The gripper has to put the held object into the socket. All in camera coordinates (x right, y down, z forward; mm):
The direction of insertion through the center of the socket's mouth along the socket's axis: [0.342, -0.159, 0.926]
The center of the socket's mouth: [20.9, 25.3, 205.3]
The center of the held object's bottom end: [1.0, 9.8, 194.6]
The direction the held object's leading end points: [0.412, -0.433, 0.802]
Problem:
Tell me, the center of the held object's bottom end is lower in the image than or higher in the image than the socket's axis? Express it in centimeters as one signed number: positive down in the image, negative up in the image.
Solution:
-1.7
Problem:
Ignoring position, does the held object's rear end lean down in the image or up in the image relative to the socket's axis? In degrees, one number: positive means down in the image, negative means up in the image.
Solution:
17
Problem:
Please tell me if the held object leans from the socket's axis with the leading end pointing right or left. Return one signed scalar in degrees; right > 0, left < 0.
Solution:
5
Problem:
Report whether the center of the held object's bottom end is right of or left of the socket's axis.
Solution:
left
